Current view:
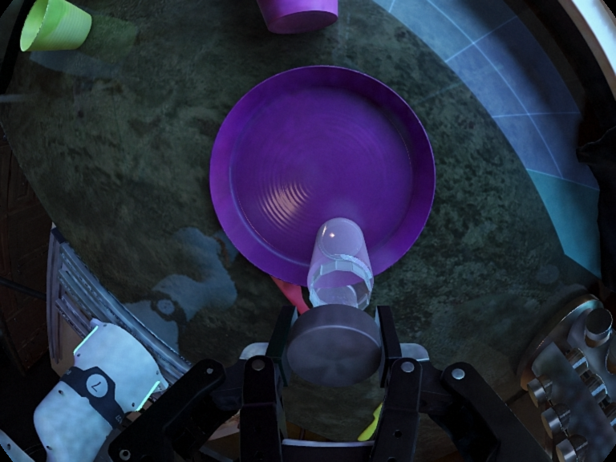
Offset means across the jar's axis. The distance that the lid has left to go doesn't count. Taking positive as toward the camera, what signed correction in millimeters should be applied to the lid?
+2.5 mm
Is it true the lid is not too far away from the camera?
No
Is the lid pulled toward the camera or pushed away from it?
pushed
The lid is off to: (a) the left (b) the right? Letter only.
a
